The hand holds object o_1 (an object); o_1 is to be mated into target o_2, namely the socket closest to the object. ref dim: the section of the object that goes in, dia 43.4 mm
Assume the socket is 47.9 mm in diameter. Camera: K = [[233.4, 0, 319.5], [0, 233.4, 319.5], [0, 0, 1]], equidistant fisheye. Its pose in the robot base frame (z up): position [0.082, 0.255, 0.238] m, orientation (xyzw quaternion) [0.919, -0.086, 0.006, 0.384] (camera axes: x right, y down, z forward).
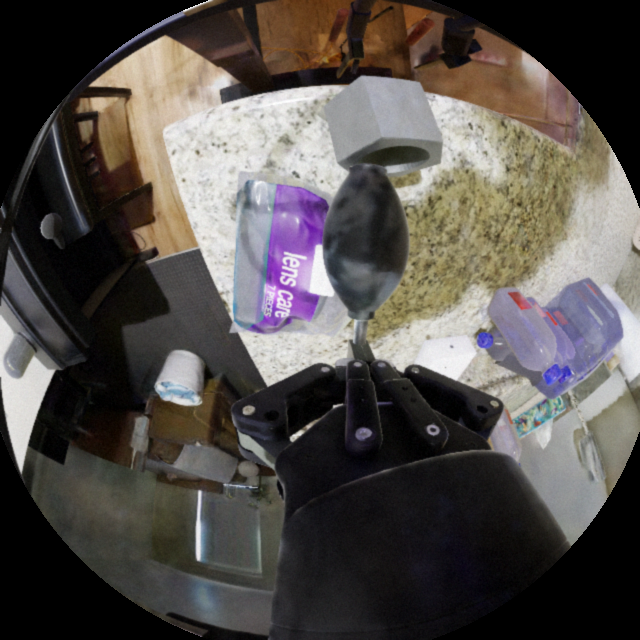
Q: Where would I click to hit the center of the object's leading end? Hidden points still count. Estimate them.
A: (367, 168)
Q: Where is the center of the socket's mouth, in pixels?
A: (393, 161)
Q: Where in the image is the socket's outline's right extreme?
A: (429, 157)
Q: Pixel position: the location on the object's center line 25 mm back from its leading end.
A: (367, 206)
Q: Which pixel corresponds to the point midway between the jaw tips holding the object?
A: (356, 351)
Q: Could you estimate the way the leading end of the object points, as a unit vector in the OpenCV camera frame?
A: [0.01, -0.94, -0.34]
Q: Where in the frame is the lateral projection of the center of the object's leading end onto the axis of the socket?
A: (395, 168)
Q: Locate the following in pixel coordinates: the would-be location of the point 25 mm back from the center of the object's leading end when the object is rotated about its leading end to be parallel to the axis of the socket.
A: (375, 206)
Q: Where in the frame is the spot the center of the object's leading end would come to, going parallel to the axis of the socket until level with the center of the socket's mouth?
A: (365, 161)
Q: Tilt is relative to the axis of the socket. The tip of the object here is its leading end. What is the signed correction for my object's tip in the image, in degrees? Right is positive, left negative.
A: -12°
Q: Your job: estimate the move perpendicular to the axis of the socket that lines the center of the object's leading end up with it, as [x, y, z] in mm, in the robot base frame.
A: [18.8, -0.8, -1.4]
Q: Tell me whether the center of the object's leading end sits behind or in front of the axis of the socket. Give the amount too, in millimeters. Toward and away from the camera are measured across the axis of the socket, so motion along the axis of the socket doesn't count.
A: In front, 7.4 mm
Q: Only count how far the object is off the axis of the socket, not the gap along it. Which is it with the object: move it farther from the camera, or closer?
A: Move it farther from the camera, 7.4 mm.
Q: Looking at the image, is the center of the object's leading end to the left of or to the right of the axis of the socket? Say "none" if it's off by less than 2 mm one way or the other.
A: Left
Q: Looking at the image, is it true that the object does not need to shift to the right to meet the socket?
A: No
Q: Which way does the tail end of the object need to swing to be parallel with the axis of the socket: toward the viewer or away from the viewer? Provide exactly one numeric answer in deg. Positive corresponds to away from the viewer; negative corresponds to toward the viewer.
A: -2
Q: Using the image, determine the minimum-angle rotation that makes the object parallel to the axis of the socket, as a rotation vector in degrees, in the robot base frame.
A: [-5, 5, 9]
